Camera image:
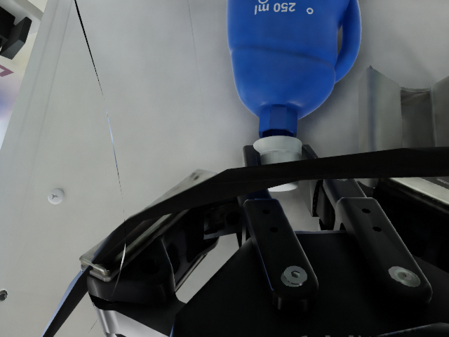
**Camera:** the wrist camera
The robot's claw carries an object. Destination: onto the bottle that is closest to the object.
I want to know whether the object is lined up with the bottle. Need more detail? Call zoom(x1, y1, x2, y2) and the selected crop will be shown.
zoom(220, 120, 320, 220)
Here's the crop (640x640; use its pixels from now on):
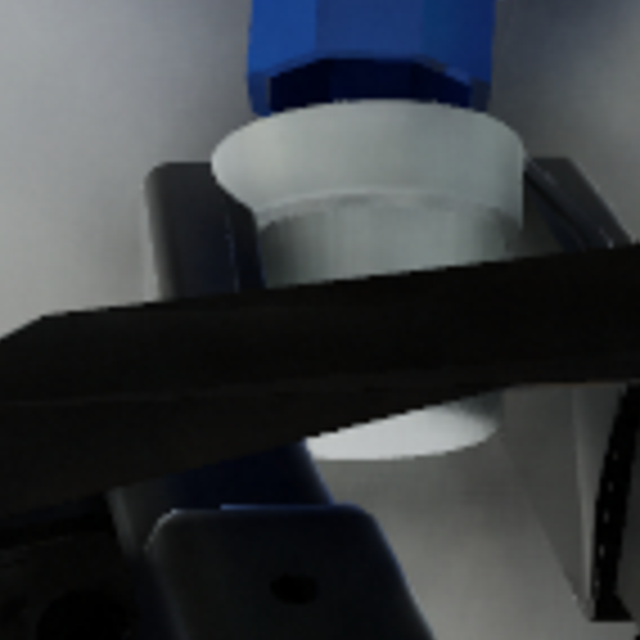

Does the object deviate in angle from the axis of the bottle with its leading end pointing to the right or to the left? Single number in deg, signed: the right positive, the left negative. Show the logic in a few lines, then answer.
Leading end at (365, 153)
20 mm back along its center line: (378, 392)
If it were straight, that would be at (351, 391)
The difference has a component of 27.6 px to the right
At about 12.88 px/mm, that's 27.6 / 12.88 = 2.1 mm
Its rear end leans asin(2.1 / 20) = 6° that way, so its leading end points to the left
=> -6

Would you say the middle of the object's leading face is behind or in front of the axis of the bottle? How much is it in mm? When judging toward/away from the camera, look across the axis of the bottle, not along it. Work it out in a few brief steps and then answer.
Leading end at (365, 153), bottle at (366, 98)
Gap along the axis ≈ 2.2 mm
Pushed straight on, it lands at (367, 127)
Its miss has a component of 29.7 px away from the viewer
Scale that way ≈ 4.61 px/mm
Offset = 29.7 / 4.61 = 6.4 mm
=> 6.4 mm behind

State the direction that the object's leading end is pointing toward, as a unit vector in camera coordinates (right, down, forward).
[-0.01, -0.96, 0.27]

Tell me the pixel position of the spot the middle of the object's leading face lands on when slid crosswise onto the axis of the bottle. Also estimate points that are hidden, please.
(365, 124)
